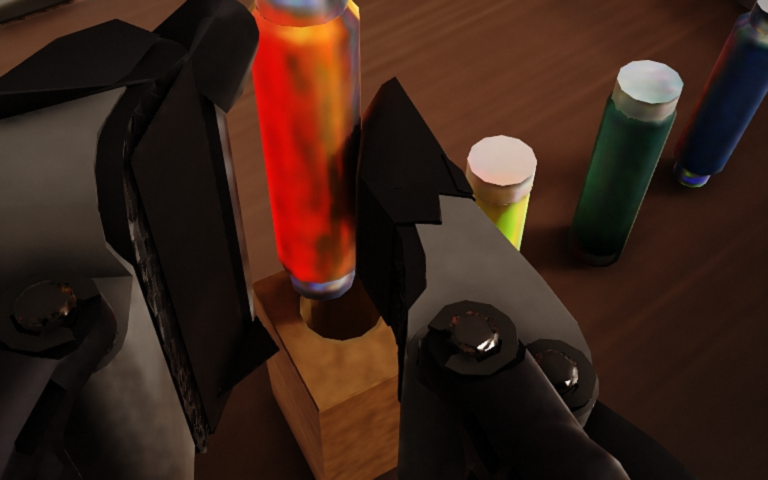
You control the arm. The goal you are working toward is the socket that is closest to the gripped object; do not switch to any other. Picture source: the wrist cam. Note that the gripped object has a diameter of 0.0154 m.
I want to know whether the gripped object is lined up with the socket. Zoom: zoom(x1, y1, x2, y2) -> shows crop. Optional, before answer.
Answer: zoom(140, 0, 520, 380)
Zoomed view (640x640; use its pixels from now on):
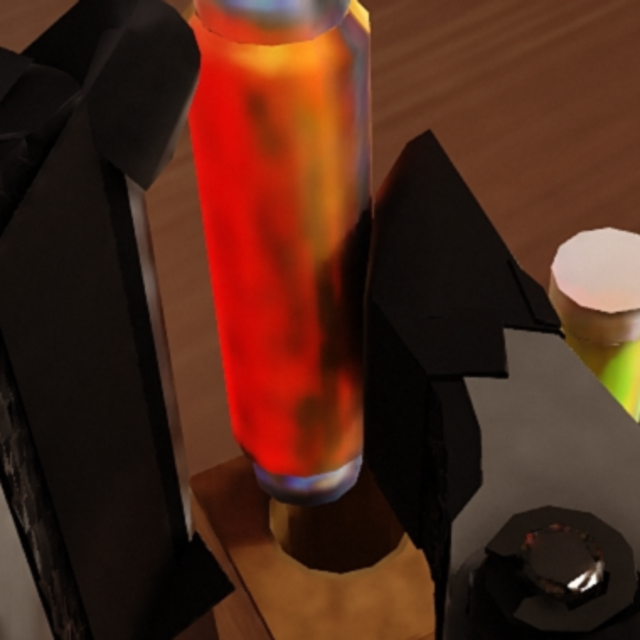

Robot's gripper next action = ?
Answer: Swing the gripped object's top 5 deg toward the viewer, pivoting on its bottom. Move the gripped object 0.33 cm to the right and 0.28 cm toward the viewer. Then guide it straight in.

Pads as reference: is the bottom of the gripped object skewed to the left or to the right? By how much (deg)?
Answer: 0 deg

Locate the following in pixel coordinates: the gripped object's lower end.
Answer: [307, 463]

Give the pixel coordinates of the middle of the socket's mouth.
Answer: [339, 511]

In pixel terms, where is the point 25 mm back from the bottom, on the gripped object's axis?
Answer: [295, 299]

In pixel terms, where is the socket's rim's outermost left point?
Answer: [268, 515]

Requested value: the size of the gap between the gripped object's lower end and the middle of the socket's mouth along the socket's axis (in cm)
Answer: 0.57

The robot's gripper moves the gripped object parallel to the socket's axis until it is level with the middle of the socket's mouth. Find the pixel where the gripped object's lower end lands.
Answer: [309, 491]

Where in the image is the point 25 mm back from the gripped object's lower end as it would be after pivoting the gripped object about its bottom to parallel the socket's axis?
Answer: [297, 316]

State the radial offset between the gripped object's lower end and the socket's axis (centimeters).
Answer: 0.44
